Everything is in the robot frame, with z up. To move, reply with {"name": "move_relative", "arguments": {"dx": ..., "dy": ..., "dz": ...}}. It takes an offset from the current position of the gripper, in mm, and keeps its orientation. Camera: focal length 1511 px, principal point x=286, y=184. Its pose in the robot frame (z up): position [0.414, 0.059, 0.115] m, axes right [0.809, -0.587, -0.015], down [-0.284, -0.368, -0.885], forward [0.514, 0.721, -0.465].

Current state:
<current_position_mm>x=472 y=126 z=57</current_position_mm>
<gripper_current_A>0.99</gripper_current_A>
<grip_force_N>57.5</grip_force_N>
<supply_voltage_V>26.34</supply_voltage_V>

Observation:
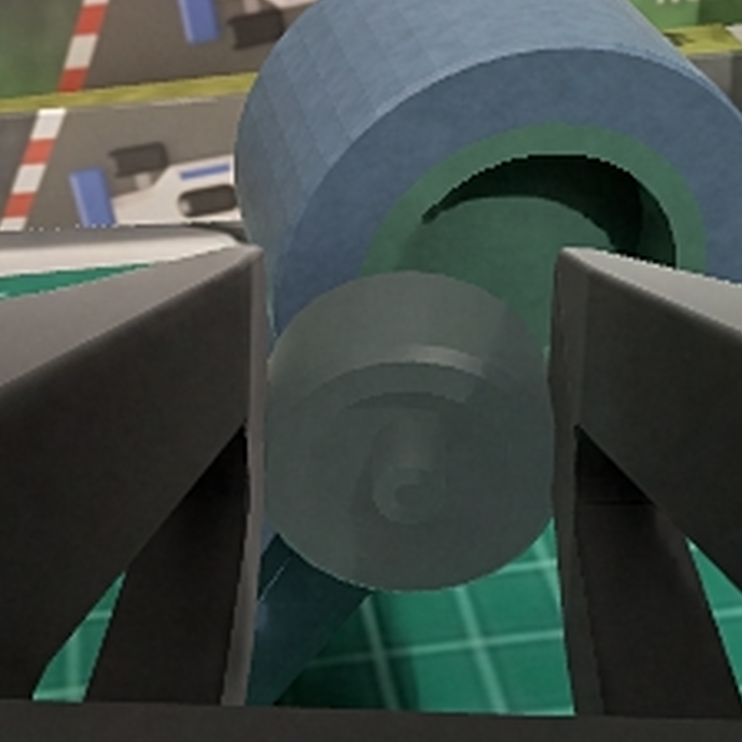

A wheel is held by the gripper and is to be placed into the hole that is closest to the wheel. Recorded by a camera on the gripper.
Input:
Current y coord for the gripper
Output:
126 mm

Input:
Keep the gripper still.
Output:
{"name": "move_relative", "arguments": {"dx": 0, "dy": 0, "dz": 0}}

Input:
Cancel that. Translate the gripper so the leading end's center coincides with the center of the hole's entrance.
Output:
{"name": "move_relative", "arguments": {"dx": 15, "dy": 2, "dz": 2}}
